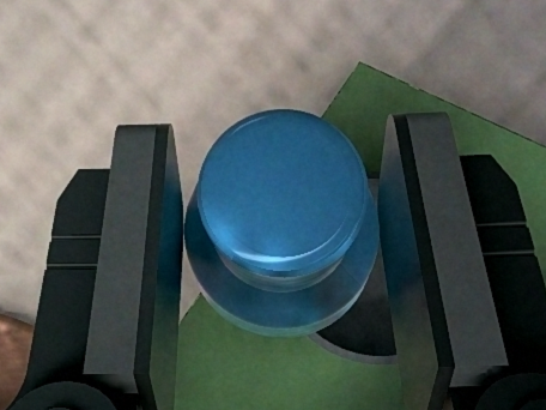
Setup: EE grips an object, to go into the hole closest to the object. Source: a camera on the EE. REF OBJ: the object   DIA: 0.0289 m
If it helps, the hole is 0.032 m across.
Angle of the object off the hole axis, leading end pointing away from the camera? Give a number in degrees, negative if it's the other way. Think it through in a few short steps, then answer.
Leading end at x=280, y=246
30 mm back along its center line: x=281, y=215
If it were straight, that would be at x=259, y=160
The difference has a component of 53.6 px towards the camera
At about 7.08 px/mm, that's 53.6 / 7.08 = 7.6 mm
Its back end leans asin(7.6 / 30) = 15° that way, so its leading end points away from the camera
=> 15
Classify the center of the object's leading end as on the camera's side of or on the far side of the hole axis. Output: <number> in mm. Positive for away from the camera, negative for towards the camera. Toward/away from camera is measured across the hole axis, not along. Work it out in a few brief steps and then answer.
Leading end at x=280, y=246, hole at x=377, y=263
Gap along the axis ≈ 13.1 mm
Pushed straight in, it lands at x=287, y=274
Its miss has a component of 2.0 px towards the camera
Scale that way ≈ 5.52 px/mm
Offset = 2.0 / 5.52 = 0.4 mm
=> -0.4
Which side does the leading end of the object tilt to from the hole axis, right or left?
left
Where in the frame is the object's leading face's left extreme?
x=189, y=254
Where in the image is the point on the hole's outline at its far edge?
x=366, y=178
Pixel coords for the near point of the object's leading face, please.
x=287, y=338
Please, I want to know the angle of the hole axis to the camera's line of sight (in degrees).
21°
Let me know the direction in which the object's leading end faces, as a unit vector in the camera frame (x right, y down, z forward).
[0.09, 0.17, 0.98]
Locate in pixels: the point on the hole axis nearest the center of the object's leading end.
x=378, y=233
